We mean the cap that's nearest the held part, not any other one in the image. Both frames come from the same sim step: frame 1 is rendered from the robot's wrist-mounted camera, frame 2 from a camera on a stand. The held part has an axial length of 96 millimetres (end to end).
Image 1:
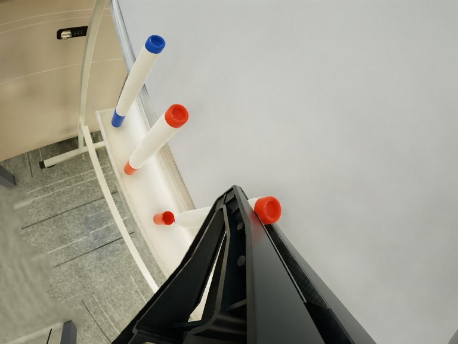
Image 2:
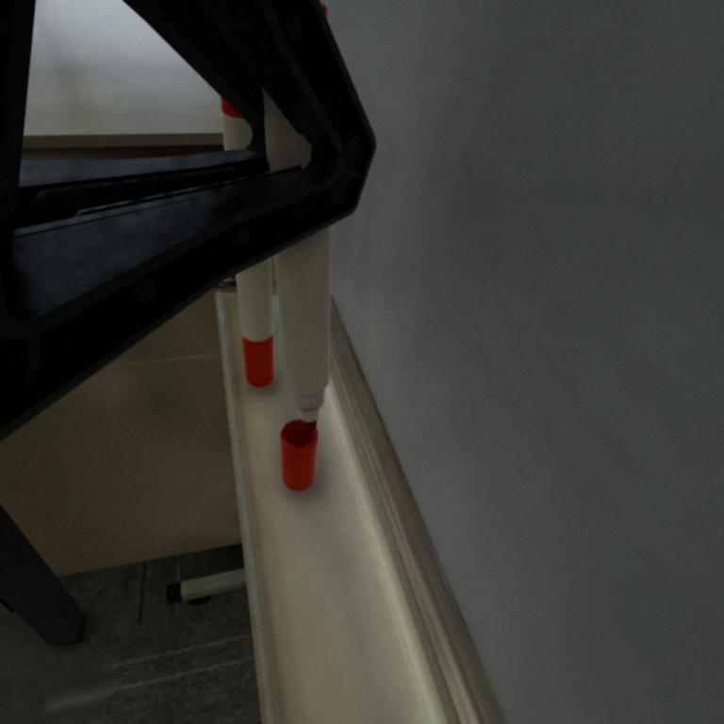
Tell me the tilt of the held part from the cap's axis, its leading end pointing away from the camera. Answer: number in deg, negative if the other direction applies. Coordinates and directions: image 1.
1
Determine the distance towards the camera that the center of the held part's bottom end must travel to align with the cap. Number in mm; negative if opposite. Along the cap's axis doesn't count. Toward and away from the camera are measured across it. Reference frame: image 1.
3.5
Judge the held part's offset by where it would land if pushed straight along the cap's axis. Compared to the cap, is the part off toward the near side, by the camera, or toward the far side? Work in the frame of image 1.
Toward the far side, 3.5 mm.
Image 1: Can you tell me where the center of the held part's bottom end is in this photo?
(174, 220)
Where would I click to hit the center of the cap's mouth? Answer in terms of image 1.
(168, 218)
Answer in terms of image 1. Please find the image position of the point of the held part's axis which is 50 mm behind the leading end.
(208, 217)
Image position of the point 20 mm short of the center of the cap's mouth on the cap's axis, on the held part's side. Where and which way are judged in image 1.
(178, 216)
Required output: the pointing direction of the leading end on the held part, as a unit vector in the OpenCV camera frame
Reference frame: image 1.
[-0.58, 0.23, 0.78]
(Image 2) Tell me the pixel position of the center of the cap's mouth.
(299, 433)
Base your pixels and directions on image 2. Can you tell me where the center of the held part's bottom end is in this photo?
(309, 432)
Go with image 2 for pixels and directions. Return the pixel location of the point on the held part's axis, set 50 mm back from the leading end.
(303, 276)
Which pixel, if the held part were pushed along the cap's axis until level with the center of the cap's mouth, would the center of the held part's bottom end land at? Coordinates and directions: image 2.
(309, 441)
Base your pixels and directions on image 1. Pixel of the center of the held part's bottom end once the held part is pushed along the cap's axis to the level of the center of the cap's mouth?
(172, 221)
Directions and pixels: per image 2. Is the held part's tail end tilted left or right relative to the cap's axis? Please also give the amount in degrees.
Left, 1 deg
